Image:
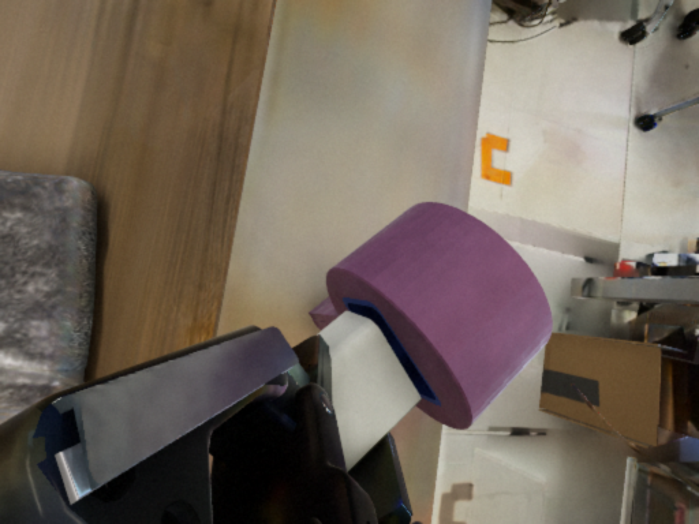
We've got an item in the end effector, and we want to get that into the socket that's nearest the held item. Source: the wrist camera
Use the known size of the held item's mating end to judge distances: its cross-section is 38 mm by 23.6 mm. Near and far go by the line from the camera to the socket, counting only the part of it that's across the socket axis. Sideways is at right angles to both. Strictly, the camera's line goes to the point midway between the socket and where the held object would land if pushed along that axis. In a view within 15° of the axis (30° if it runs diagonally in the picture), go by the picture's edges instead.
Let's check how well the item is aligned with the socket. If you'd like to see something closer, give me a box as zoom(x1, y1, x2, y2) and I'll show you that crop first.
zoom(280, 260, 470, 450)
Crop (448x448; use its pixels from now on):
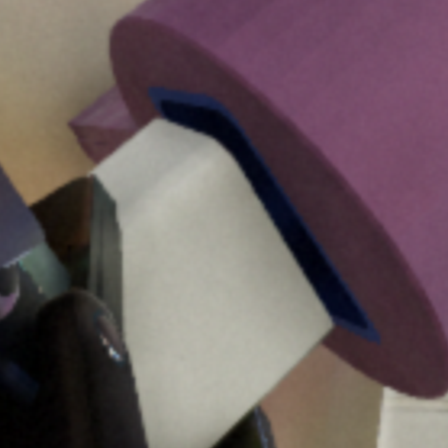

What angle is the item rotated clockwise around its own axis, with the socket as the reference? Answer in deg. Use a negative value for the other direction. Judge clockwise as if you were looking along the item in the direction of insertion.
6

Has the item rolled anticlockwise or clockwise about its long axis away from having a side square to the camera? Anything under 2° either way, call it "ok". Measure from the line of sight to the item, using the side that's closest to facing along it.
clockwise

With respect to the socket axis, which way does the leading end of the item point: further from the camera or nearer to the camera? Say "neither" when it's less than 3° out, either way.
neither

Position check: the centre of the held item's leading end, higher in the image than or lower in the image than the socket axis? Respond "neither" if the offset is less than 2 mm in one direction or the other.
neither

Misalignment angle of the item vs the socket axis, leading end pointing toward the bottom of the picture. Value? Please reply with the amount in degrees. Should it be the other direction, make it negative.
0
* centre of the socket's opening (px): [259, 210]
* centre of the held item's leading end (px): [246, 219]
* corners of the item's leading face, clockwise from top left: [152, 111], [223, 139], [347, 335], [265, 285]
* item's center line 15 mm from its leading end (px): [173, 285]
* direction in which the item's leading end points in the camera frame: [0.75, -0.58, 0.31]
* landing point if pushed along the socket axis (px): [258, 209]
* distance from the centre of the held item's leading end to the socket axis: 0 mm
